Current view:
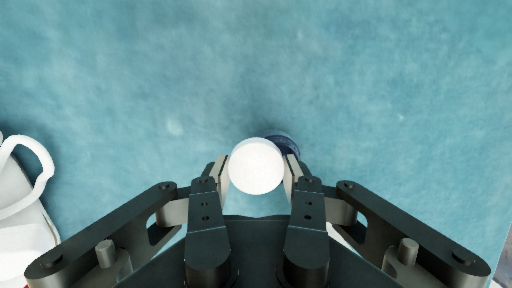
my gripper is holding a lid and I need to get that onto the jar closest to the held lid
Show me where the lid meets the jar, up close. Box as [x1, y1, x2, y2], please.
[180, 70, 340, 230]
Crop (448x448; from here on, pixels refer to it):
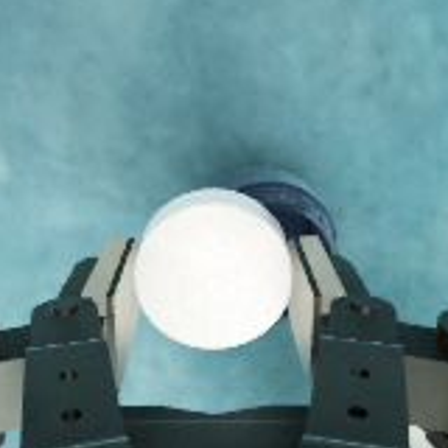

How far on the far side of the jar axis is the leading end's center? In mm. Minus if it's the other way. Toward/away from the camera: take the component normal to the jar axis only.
-8

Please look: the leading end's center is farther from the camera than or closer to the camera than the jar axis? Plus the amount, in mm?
Closer, 8 mm

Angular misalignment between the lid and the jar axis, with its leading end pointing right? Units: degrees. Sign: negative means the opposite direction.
4
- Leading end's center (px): (213,260)
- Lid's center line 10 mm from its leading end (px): (213,276)
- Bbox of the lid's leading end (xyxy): [138, 188, 288, 326]
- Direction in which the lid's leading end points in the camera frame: [0.00, -0.31, 0.95]
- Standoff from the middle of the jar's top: 2 mm
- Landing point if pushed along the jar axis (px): (213,257)
